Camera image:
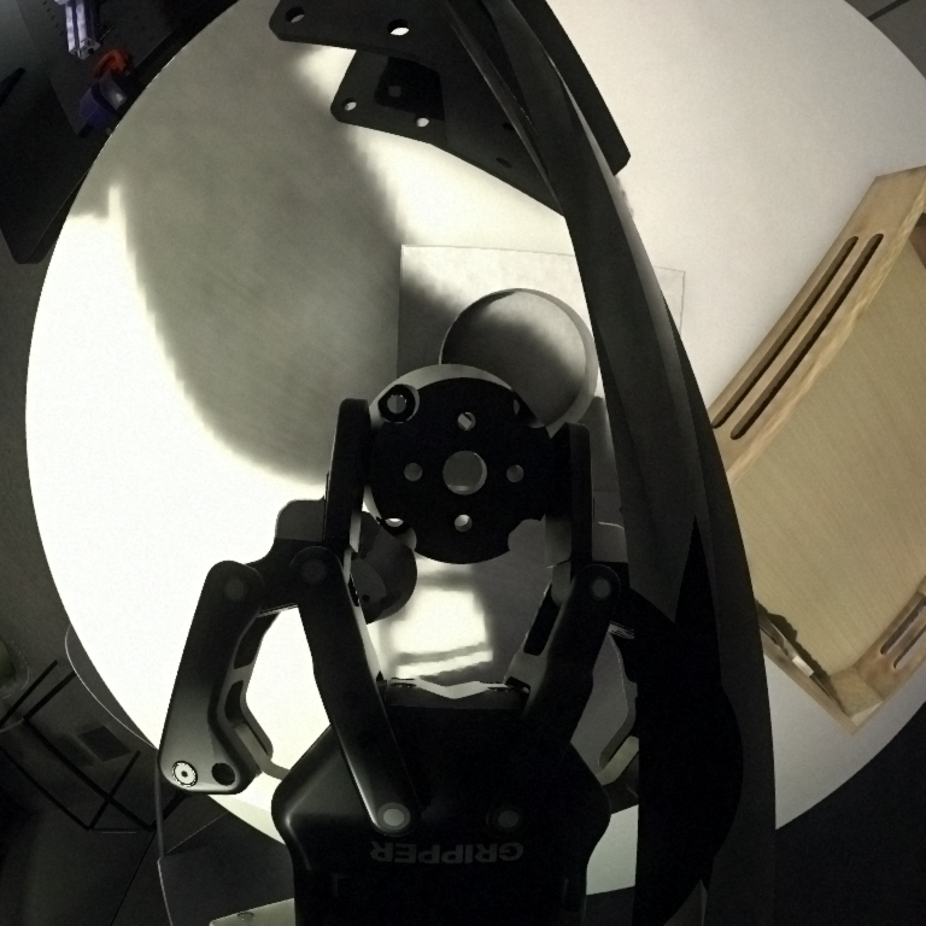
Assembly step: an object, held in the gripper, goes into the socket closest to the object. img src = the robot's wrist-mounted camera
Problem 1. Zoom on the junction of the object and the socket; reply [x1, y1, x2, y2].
[240, 180, 780, 720]
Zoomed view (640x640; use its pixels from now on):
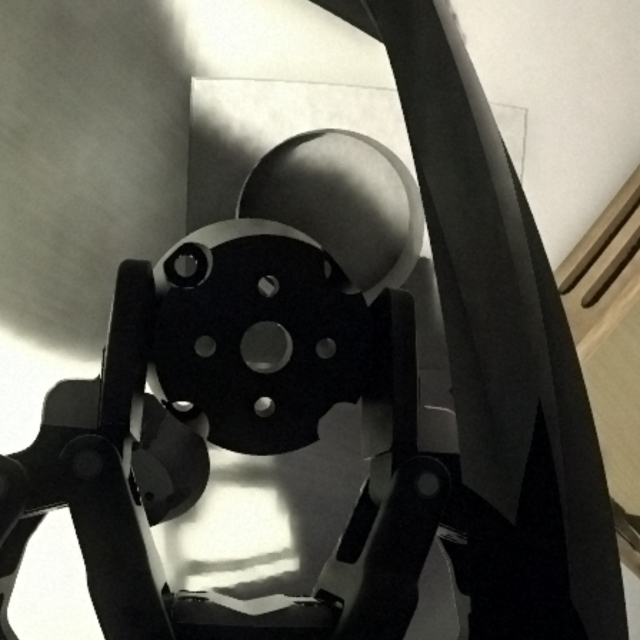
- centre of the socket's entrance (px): (331, 224)
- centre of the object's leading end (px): (248, 332)
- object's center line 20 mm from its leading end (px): (257, 339)
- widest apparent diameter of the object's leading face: 224 px
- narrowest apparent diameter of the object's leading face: 221 px
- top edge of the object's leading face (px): (245, 218)
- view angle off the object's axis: 8 degrees
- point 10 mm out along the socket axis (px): (335, 228)
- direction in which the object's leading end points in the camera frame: [-0.13, -0.09, 0.99]
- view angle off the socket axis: 9 degrees

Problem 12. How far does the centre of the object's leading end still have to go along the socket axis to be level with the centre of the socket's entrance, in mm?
Can't tell exactly when looking along the axis: about 26 to 46 mm. A side view would help.
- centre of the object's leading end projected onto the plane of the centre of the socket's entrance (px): (252, 300)
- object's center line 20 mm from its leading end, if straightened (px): (245, 356)
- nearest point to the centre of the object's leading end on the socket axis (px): (347, 239)

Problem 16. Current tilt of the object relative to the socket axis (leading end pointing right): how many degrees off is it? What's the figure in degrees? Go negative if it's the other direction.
-8

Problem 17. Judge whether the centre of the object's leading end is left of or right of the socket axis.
left

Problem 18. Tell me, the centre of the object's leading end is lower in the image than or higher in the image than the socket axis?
lower

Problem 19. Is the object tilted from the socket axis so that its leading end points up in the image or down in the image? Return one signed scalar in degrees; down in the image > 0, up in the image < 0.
12
